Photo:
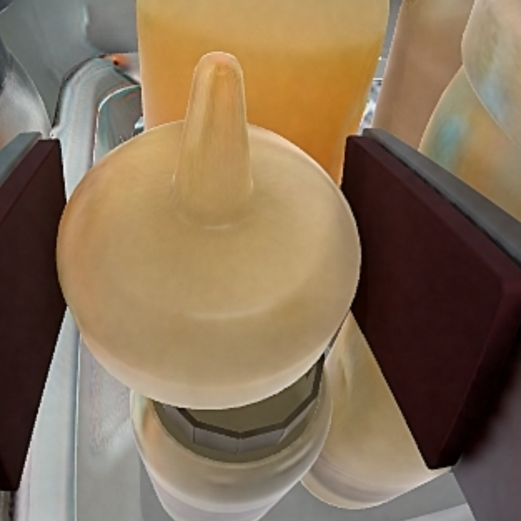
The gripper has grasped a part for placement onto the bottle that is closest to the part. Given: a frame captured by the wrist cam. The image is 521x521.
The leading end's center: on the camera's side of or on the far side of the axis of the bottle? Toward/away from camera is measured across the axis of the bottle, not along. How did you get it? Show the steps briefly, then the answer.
Leading end at (206, 279), bottle at (240, 355)
Gap along the axis ≈ 32.2 mm
Pushed straight on, it lands at (204, 363)
Its miss has a component of 11.2 px towards the camera
Scale that way ≈ 4.28 px/mm
Offset = 11.2 / 4.28 = 2.6 mm
Answer: Camera's side

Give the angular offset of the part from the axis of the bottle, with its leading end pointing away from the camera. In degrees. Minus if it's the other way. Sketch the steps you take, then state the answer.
If it were straight, the part would be seen about 34° from end-on
It's seen about 29° from end-on
Its upper end leans 34 - 29 = 5° towards the camera, so its leading end points away from the camera
Answer: +5

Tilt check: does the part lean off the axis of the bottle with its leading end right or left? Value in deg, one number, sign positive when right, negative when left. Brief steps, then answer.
Leading end at (206, 279)
30 mm back along its center line: (214, 143)
If it were straight, that would be at (209, 128)
The difference has a component of 6.8 px right
At about 9.09 px/mm, that's 6.8 / 9.09 = 0.7 mm
Its upper end leans asin(0.7 / 30) = 1° that way, so its leading end points left
Answer: -1

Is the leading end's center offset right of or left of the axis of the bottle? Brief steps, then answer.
Leading end at (206, 279), bottle at (240, 355)
Gap along the axis ≈ 32.2 mm
Pushed straight on, it lands at (204, 363)
Its miss has a component of 34.6 px left
Scale that way ≈ 4.76 px/mm
Offset = 34.6 / 4.76 = 7.3 mm
Answer: Left
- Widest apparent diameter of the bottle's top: 170 px
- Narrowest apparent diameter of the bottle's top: 152 px
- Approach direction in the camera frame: [0.02, 0.66, 0.75]
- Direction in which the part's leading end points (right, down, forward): [0.01, 0.60, 0.80]
